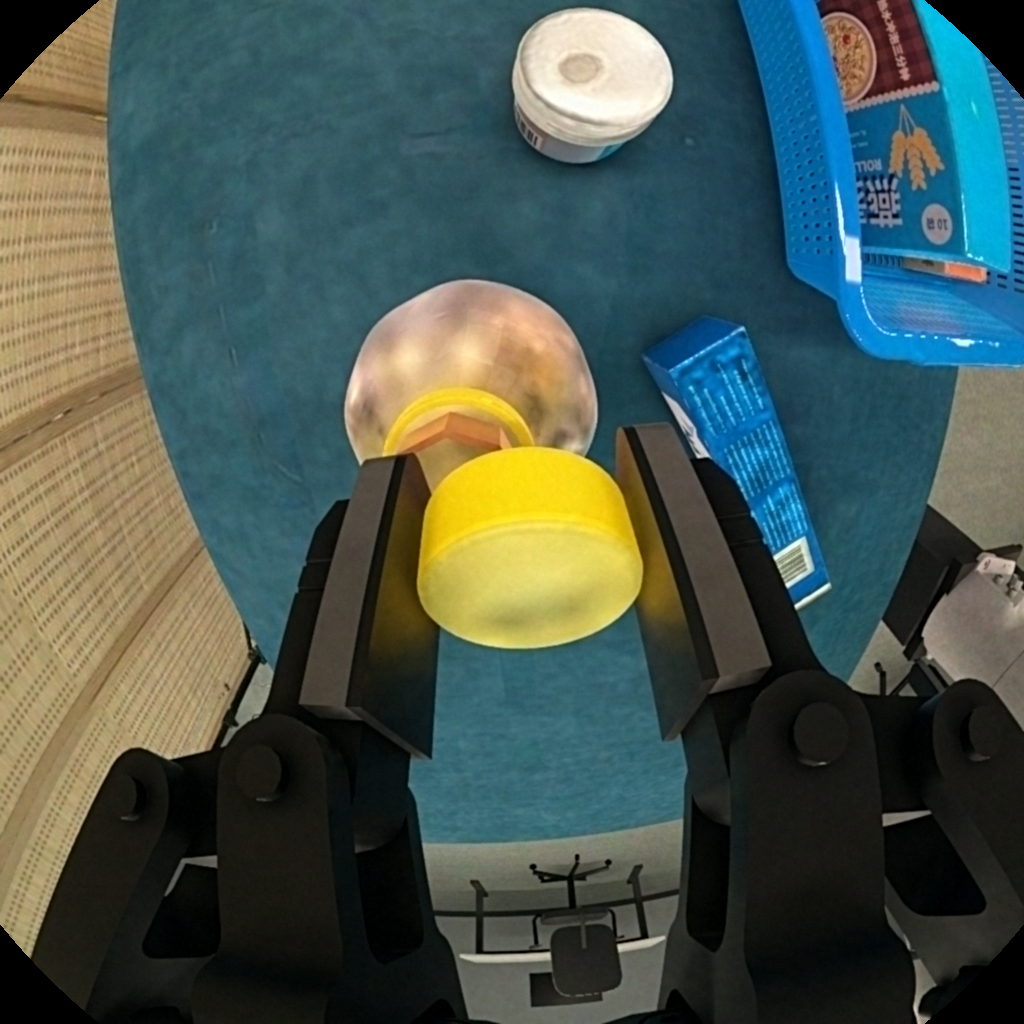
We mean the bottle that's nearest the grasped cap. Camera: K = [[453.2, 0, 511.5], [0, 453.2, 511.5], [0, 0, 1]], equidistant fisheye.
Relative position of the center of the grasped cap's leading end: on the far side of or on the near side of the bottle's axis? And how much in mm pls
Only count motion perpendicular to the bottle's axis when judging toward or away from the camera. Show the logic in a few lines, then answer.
Leading end at (525, 521), bottle at (453, 497)
Gap along the axis ≈ 10.6 mm
Pushed straight on, it lands at (521, 489)
Its miss has a component of 11.1 px to the near side
Scale that way ≈ 5.31 px/mm
Offset = 11.1 / 5.31 = 2.1 mm
So: Near side, 2.1 mm
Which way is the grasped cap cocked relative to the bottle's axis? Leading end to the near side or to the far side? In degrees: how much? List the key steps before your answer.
Leading end at (525, 521)
10 mm back along its center line: (530, 577)
If it were straight, that would be at (529, 561)
The difference has a component of 17.5 px to the far side
At about 6.17 px/mm, that's 17.5 / 6.17 = 2.8 mm
Its tail end leans asin(2.8 / 10) = 16° that way, so its leading end points to the near side
So: Near side, 16°
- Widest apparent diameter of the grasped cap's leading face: 199 px
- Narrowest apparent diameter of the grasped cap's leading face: 136 px
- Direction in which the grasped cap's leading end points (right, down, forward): [-0.05, -0.72, 0.69]
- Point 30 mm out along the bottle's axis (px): (432, 620)
